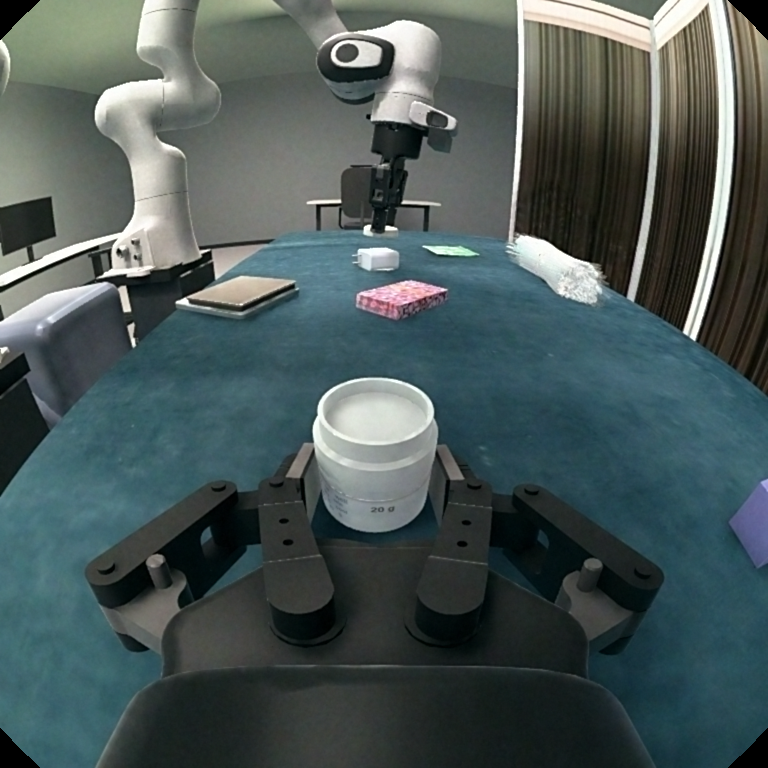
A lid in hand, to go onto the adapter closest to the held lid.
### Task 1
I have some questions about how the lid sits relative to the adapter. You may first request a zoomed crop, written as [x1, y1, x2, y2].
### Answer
[330, 190, 430, 290]
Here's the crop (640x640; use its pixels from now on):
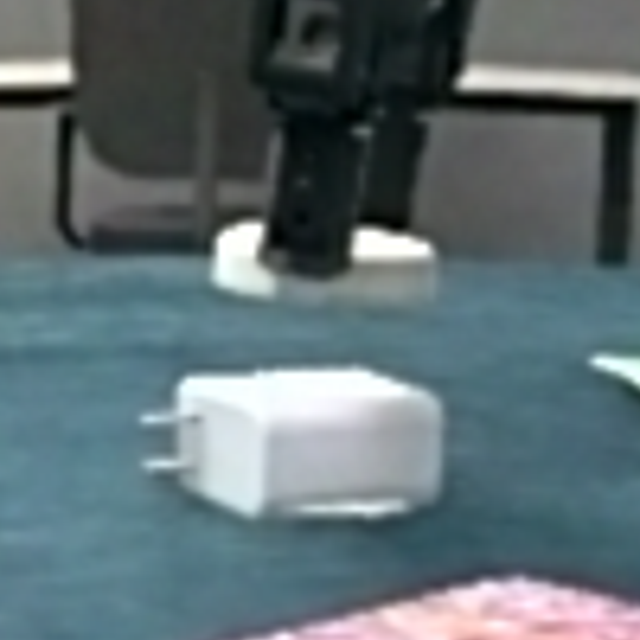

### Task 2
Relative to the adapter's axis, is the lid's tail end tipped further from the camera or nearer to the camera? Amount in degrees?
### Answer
Nearer, 2°

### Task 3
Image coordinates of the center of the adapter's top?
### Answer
[308, 386]

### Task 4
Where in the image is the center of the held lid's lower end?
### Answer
[324, 288]

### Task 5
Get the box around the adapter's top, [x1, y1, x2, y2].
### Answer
[179, 368, 439, 406]

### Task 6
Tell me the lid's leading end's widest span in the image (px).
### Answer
222 px

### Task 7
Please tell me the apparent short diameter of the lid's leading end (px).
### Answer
33 px

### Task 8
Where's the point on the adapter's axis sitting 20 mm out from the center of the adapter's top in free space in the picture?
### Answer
[309, 310]

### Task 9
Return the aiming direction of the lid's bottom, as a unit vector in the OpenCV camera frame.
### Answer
[-0.08, 0.84, 0.54]

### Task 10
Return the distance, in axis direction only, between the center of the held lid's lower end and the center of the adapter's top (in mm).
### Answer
26.4 mm

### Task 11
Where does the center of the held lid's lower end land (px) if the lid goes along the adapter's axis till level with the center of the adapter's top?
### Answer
[322, 389]
